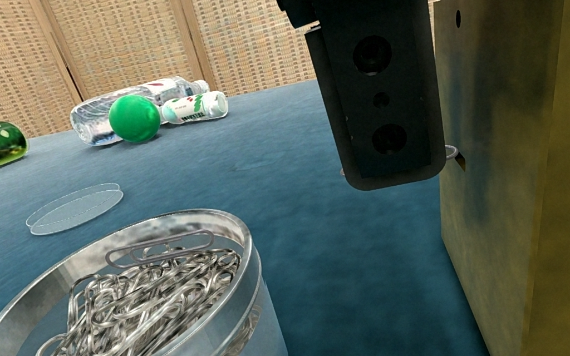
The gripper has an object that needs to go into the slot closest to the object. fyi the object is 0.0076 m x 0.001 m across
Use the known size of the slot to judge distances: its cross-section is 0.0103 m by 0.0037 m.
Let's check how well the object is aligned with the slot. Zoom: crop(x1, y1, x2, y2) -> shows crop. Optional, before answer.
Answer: crop(420, 100, 520, 200)
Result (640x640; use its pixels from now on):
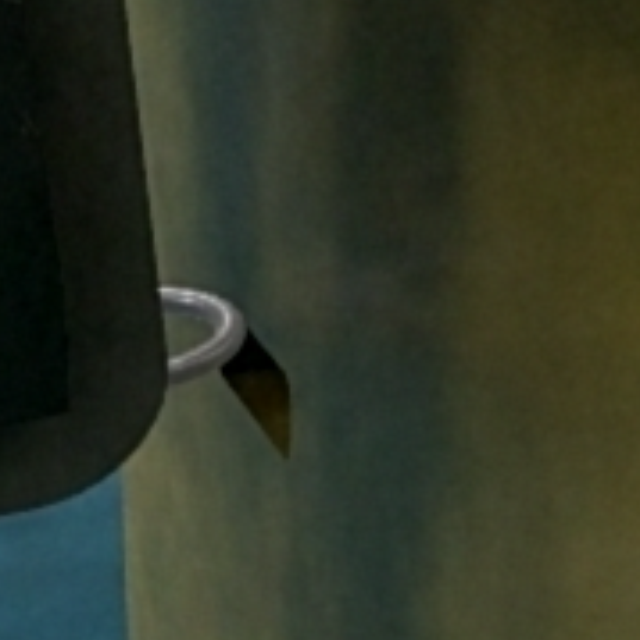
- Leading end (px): [241, 317]
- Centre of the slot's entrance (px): [251, 374]
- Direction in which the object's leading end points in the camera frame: [0.94, -0.20, -0.29]
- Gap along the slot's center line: 1 mm
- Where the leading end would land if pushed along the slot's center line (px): [285, 311]
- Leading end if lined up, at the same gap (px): [211, 379]

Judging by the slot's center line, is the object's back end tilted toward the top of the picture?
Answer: No

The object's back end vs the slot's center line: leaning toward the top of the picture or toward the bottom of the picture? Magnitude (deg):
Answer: Down, 5°

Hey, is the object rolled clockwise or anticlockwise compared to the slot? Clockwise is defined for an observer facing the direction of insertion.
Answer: Clockwise

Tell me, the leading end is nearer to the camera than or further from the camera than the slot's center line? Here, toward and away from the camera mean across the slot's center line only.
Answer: Nearer
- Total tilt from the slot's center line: 5°
